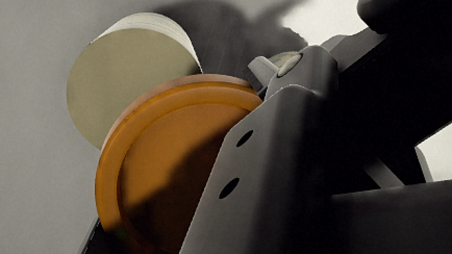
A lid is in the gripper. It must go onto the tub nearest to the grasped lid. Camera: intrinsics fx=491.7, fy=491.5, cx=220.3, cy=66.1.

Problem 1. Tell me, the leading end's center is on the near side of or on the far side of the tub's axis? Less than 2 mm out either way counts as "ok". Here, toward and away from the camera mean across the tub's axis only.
Far side
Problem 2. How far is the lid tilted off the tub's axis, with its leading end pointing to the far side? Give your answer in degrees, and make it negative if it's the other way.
+2
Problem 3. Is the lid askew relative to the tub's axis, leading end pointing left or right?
Left
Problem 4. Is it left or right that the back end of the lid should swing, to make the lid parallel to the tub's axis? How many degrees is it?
4° left
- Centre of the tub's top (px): [137, 96]
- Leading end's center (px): [205, 175]
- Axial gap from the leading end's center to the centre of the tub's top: 38 mm
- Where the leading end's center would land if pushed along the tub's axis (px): [199, 119]
